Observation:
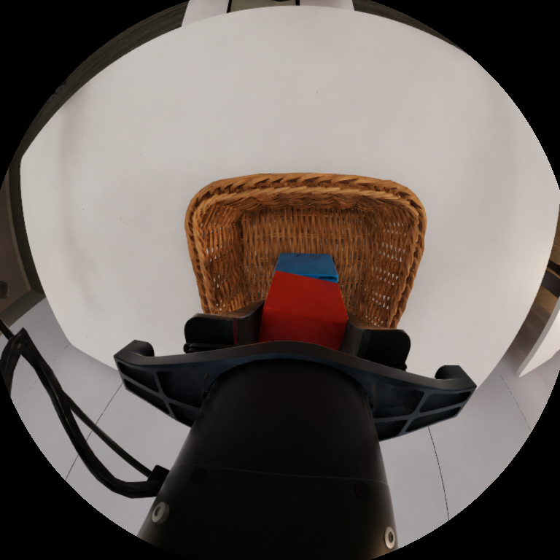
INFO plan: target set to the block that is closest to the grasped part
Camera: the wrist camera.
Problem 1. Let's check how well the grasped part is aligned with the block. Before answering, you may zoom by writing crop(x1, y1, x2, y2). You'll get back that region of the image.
crop(220, 260, 370, 410)
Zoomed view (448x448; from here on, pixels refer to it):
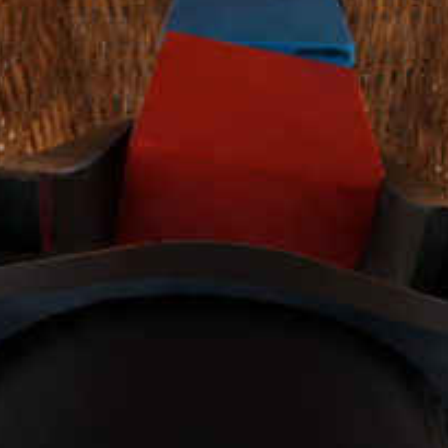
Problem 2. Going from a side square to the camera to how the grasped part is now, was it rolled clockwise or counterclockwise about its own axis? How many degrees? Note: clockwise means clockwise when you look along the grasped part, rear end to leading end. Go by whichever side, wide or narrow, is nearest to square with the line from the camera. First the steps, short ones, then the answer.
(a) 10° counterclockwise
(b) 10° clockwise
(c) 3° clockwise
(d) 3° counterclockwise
Across its leading end, its midline runs from (151, 111) to (328, 145)
Square to the camera, that would run from (150, 124) to (331, 132)
So it's rolled about 10° clockwise
So: b
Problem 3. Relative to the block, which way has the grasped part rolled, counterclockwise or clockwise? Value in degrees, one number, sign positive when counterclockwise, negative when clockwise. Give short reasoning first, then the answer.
Across its leading end, its midline runs from (151, 111) to (328, 145)
Matched to the block, that would run from (150, 125) to (331, 132)
So it's rolled about 11° clockwise
So: -11
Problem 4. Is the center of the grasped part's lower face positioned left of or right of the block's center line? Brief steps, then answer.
Leading end at (240, 129), block at (253, 126)
Gap along the axis ≈ 1.5 mm
Pushed straight on, it lands at (240, 126)
Its miss has a component of 12.4 px left
Scale that way ≈ 3.7 px/mm
Offset = 12.4 / 3.7 = 3.4 mm
So: Left
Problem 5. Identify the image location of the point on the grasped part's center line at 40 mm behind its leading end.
(235, 231)
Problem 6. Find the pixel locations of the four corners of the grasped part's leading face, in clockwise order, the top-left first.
(165, 28), (355, 67), (302, 212), (139, 181)
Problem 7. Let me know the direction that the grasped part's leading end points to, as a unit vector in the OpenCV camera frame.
[0.11, -0.45, 0.89]
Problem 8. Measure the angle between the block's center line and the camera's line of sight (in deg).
33°
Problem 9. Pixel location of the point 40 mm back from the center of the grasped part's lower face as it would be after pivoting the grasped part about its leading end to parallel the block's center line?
(236, 230)
